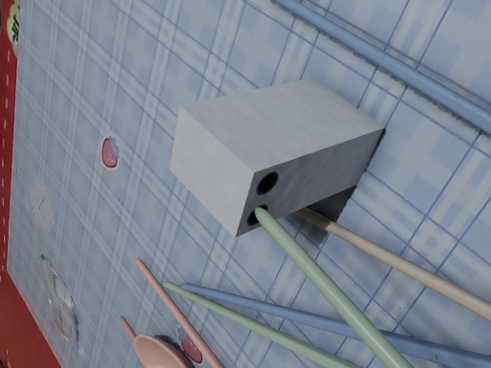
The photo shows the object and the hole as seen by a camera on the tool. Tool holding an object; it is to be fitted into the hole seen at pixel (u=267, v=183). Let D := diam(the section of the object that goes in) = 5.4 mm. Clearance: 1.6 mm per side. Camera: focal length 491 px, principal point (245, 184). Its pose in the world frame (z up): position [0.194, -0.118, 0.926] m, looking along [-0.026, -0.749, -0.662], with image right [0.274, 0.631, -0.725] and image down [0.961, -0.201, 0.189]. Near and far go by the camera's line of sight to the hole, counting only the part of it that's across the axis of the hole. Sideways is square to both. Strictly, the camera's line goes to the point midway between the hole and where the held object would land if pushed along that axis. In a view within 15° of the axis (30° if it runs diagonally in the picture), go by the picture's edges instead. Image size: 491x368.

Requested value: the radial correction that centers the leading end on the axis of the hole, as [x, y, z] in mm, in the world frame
[-6.2, 7.0, -3.2]

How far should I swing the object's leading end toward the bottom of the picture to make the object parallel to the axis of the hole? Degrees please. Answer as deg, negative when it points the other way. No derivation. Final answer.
4

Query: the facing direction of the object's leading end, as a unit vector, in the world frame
[-0.80, -0.60, -0.01]

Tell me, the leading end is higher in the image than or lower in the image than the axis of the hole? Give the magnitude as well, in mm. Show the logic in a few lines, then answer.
Leading end at (255, 208), hole at (267, 183)
Gap along the axis ≈ 1.5 mm
Pushed straight in, it lands at (253, 205)
Its miss has a component of 25.9 px toward the bottom of the picture
Scale that way ≈ 2.81 px/mm
Offset = 25.9 / 2.81 = 9.2 mm
Final answer: 9.2 mm lower

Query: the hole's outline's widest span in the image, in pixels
24

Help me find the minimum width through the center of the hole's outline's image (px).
12

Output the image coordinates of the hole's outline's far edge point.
(271, 187)

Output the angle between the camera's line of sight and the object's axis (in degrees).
64

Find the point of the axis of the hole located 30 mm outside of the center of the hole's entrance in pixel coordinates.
(327, 238)

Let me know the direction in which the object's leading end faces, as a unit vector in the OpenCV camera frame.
[-0.59, -0.65, 0.48]

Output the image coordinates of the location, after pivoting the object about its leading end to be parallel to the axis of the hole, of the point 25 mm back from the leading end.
(303, 254)

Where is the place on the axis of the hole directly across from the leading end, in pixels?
(270, 186)

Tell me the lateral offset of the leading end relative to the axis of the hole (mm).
9.8
